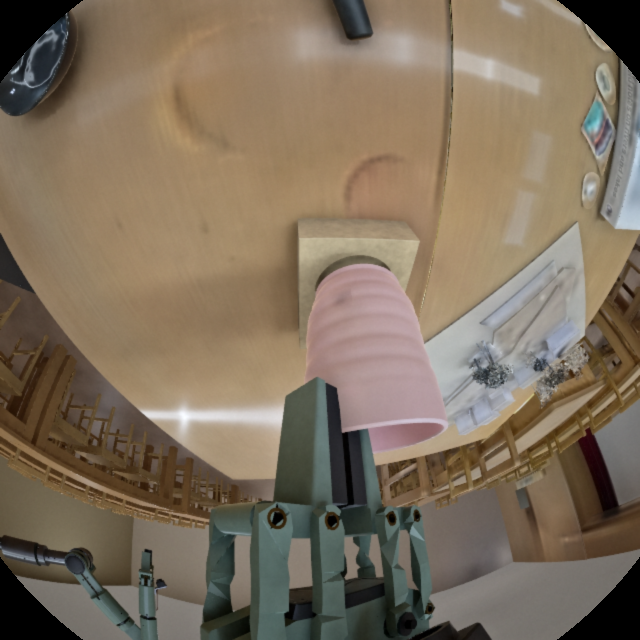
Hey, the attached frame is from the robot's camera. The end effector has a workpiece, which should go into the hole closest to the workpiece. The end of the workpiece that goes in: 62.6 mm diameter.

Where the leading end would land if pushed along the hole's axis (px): (352, 276)
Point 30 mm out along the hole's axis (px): (362, 315)
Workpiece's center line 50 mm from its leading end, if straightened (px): (374, 349)
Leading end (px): (357, 294)
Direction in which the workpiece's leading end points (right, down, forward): [-0.05, -0.80, 0.60]
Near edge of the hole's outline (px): (345, 257)
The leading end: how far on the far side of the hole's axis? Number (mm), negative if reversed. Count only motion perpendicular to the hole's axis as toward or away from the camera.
-13.6
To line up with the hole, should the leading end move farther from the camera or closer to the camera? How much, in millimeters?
Farther, 13.6 mm
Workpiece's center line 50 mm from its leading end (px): (368, 356)
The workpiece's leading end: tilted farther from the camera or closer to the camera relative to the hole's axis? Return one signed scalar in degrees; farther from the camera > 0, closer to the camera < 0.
-6.6
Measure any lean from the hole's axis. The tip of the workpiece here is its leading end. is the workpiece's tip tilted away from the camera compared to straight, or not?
no
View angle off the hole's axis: 40.8°
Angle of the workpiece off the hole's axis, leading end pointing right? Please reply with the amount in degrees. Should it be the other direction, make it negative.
4.7
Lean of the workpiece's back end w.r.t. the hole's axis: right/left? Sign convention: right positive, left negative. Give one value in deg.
-4.7
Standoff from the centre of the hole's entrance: 21.1 mm
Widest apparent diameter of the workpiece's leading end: 83 px
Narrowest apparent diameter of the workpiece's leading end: 55 px
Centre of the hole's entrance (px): (355, 289)
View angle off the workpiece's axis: 48.7°
